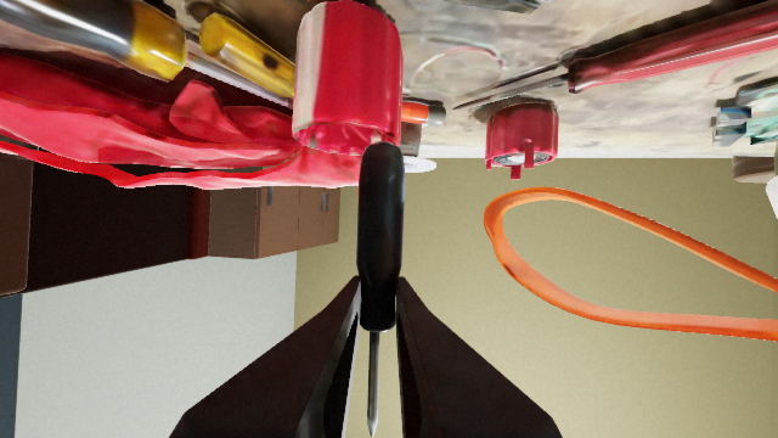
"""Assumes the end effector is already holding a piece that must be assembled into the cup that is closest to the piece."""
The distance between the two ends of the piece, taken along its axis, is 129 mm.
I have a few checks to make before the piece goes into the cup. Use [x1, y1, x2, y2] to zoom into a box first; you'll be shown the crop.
[230, 0, 560, 330]
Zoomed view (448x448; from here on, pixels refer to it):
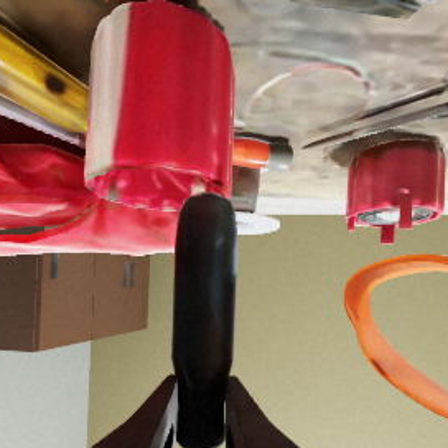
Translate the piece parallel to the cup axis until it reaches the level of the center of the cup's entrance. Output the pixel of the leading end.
(208, 187)
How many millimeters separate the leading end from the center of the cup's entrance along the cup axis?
3 mm
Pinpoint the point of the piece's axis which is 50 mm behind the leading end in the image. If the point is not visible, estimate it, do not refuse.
(203, 347)
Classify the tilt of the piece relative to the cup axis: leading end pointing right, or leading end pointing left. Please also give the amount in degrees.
0 degrees
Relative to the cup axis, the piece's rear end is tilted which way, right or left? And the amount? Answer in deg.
0 degrees
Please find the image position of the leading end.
(208, 196)
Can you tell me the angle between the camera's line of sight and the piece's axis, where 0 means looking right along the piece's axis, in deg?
73 degrees
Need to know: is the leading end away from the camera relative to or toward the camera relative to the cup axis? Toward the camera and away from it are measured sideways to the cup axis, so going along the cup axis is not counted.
toward
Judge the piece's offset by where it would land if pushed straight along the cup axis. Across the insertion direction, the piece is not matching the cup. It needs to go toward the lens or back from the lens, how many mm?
Back from the lens, 9 mm.
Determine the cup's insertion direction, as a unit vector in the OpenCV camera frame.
[0.04, -1.00, 0.01]
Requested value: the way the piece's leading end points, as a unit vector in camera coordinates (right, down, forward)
[0.03, -1.00, 0.02]
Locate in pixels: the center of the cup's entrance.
(159, 192)
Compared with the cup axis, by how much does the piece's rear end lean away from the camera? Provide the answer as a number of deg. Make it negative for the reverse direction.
-1
